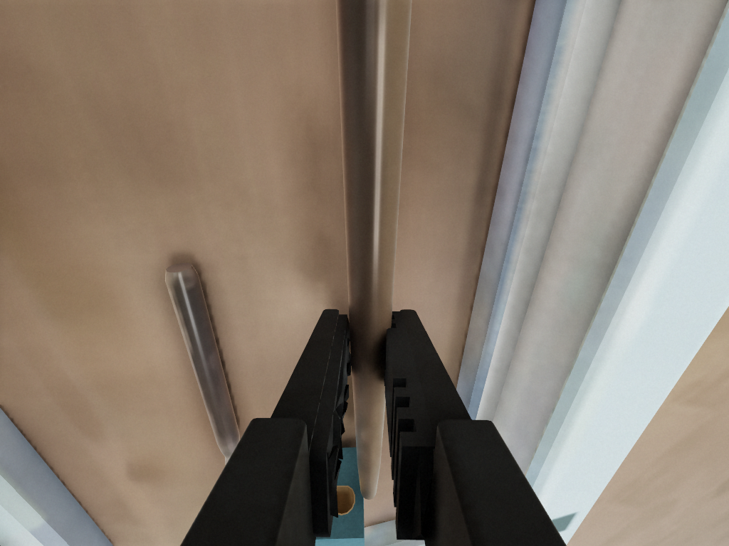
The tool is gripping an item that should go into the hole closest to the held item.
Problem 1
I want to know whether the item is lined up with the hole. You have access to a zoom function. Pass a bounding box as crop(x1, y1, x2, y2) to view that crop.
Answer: crop(300, 410, 420, 530)
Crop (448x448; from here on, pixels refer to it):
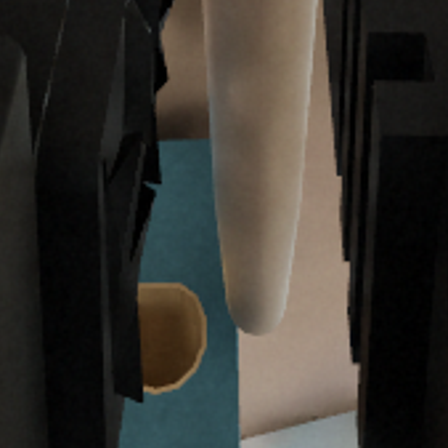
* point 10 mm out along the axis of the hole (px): (153, 274)
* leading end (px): (256, 306)
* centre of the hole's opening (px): (157, 333)
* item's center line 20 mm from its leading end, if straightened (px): (257, 178)
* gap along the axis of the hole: 4.0 mm

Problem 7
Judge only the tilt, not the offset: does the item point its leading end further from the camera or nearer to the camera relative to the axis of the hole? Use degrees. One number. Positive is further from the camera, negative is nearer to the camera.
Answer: 5

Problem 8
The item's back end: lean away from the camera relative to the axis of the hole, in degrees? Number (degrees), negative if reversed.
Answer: -5
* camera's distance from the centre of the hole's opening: 13.5 cm

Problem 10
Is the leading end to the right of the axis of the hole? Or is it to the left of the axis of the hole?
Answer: right
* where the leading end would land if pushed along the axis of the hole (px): (255, 329)
